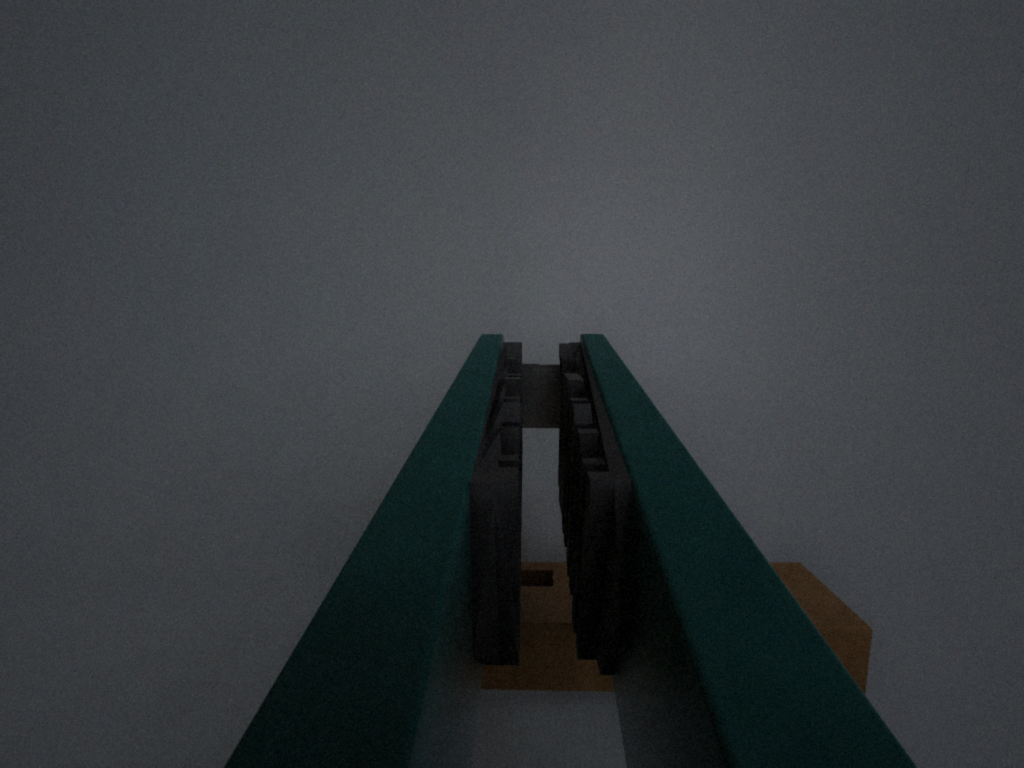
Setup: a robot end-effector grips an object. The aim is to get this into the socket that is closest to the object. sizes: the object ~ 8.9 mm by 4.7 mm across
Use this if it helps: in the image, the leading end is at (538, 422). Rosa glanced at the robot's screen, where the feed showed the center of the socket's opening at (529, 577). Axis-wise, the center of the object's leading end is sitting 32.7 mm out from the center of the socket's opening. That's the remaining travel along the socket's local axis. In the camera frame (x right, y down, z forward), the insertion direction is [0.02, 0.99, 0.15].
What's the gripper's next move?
Swing the object's tail end 16 degrees further from the camera, pivoting on its leading end. Shift the object 2.4 mm to the left and 2.1 mm nearer to the camera. Then guide it straight in.
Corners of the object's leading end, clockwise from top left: (516, 416), (560, 416), (561, 428), (516, 427)
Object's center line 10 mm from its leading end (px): (539, 376)
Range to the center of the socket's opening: 9.9 cm
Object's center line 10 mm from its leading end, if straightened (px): (537, 372)
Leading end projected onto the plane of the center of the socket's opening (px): (540, 571)
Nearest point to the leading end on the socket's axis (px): (526, 424)
